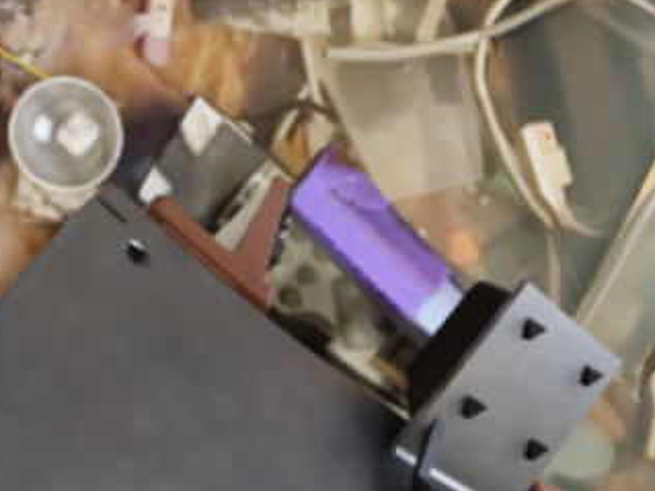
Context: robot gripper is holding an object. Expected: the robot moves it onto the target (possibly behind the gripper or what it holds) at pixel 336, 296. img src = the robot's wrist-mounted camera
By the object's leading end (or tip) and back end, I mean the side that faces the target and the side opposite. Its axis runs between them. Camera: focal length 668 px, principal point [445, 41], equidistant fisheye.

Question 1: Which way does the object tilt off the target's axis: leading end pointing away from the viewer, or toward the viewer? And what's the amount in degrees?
6 degrees toward
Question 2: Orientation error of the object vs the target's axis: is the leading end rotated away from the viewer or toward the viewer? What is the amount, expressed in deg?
6 degrees toward
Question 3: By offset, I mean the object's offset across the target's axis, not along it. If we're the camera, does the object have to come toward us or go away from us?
toward us
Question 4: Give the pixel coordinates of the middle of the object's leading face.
[374, 257]
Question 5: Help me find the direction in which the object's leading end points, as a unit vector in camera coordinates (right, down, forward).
[-0.62, 0.37, 0.69]
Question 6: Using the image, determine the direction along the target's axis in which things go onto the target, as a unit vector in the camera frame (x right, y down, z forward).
[-0.54, 0.37, 0.75]
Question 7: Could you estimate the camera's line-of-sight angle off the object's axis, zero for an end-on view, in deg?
33
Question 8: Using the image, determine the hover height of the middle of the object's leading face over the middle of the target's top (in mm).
24.2
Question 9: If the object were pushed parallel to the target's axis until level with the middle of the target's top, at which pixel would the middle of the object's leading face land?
[341, 264]
